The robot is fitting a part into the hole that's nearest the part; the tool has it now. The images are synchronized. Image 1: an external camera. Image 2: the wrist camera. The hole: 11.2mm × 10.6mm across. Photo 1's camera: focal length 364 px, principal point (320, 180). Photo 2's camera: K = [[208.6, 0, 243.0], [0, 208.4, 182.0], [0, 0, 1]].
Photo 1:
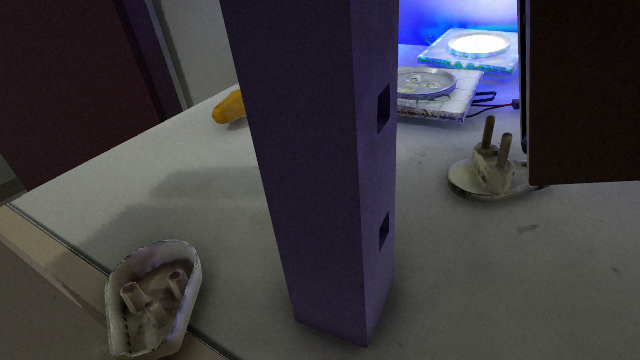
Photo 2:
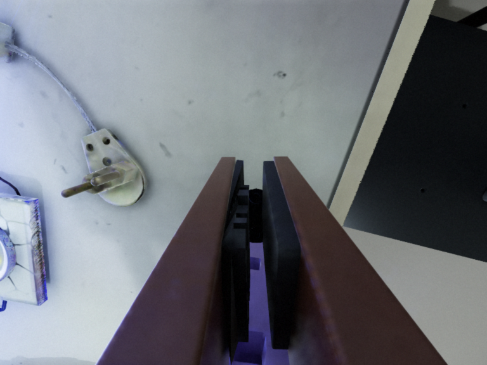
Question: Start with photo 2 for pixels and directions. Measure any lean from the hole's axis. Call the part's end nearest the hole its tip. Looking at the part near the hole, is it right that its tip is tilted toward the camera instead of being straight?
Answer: Yes

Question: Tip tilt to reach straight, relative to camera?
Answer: 25° away from the camera.

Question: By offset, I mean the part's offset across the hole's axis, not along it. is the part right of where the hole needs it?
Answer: no

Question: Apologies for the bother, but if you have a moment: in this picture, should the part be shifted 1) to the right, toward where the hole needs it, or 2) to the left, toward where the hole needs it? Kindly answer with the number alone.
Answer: 1

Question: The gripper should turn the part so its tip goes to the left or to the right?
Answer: So the tip goes to the left.

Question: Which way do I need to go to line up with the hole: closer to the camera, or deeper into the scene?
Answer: Closer to the camera.

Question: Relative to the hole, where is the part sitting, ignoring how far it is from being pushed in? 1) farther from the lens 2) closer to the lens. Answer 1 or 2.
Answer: 1
